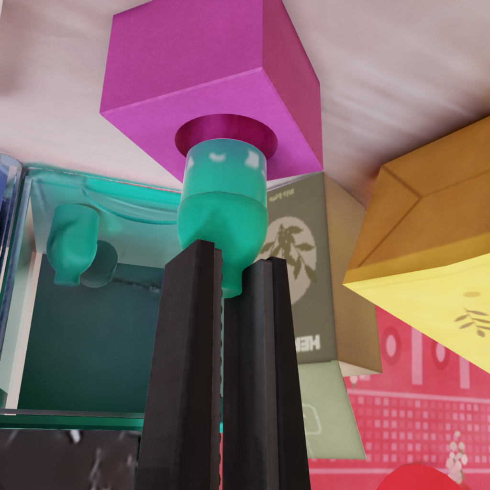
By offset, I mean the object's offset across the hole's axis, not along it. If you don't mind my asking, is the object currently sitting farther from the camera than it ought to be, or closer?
closer

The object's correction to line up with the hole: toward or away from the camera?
Away
